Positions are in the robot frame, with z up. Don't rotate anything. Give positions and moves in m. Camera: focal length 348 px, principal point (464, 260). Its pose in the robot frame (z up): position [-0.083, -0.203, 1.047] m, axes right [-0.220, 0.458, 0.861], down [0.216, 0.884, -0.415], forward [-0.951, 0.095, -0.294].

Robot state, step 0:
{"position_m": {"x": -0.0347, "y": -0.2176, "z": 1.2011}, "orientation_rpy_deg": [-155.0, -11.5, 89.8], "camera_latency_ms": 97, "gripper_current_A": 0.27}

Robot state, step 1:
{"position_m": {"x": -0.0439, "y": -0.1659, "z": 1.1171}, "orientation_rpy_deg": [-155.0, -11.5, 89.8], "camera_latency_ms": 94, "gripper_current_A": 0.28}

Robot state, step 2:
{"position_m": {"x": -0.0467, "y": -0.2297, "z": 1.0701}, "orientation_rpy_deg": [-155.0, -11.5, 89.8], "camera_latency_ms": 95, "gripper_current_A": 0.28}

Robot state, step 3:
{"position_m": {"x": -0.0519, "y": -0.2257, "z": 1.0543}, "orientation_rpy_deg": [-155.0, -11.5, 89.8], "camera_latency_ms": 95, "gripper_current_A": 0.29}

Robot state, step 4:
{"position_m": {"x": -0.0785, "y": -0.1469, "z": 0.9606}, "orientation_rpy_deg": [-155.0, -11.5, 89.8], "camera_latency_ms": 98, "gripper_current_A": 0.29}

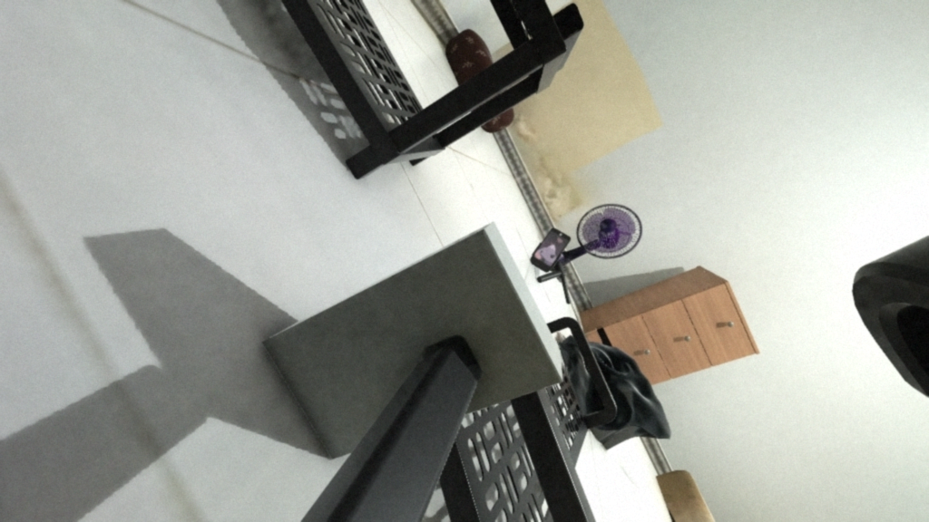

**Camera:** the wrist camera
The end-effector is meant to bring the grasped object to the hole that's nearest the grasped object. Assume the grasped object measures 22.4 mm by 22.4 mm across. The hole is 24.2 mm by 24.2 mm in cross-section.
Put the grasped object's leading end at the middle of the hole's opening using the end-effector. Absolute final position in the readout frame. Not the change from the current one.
{"x": -0.0917, "y": -0.1458, "z": 0.9589}

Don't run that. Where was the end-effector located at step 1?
{"x": -0.0439, "y": -0.1659, "z": 1.1171}

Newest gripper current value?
0.29 A

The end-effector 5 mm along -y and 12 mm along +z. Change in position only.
{"x": 0.0000, "y": -0.0050, "z": 0.0120}
